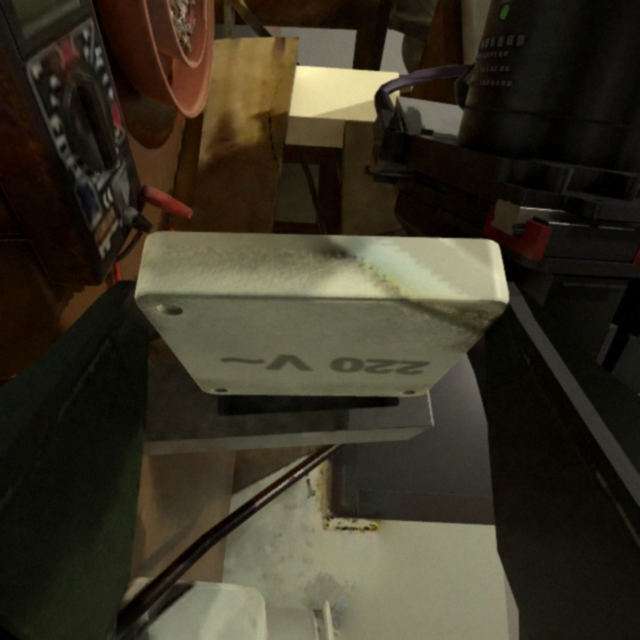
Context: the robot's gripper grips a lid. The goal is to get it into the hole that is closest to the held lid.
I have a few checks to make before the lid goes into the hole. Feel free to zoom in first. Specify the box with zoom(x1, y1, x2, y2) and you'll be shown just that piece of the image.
zoom(70, 80, 450, 460)
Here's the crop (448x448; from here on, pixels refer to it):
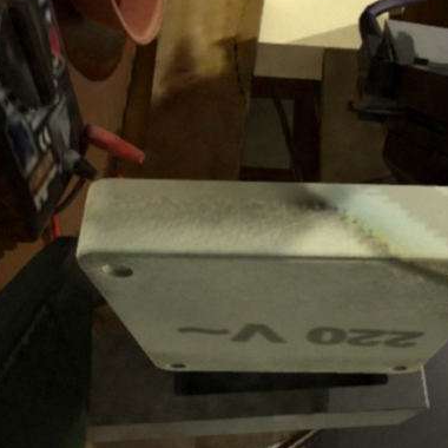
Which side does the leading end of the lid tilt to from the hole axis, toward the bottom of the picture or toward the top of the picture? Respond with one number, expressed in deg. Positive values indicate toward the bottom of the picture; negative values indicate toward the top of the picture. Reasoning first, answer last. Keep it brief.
Leading end at (288, 349)
50 mm back along its center line: (295, 285)
If it were straight, that would be at (294, 295)
The difference has a component of 10.2 px toward the top of the picture
At about 4.12 px/mm, that's 10.2 / 4.12 = 2.5 mm
Its tail end leans asin(2.5 / 50) = 3° that way, so its leading end points toward the bottom of the picture
Answer: +3
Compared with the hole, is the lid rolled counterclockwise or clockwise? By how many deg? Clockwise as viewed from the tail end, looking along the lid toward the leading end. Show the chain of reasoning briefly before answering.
Across its leading end, its midline runs from (166, 347) to (409, 350)
Matched to the hole, that would run from (165, 355) to (408, 343)
So it's rolled about 4° clockwise
Answer: Clockwise, 4°
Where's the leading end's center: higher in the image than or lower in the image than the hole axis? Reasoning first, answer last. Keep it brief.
Leading end at (288, 349), hole at (281, 367)
Gap along the axis ≈ 41.9 mm
Pushed straight in, it lands at (286, 375)
Its miss has a component of 8.3 px toward the bottom of the picture
Scale that way ≈ 2.54 px/mm
Offset = 8.3 / 2.54 = 3.3 mm
Answer: Lower
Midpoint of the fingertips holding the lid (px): (295, 290)
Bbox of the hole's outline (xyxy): [173, 339, 388, 396]
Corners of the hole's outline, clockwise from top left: (174, 350), (383, 339), (388, 384), (173, 396)
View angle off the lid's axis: 17°
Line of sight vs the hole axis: 12°
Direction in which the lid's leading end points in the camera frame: [-0.04, 0.41, 0.91]
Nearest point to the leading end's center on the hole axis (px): (282, 339)
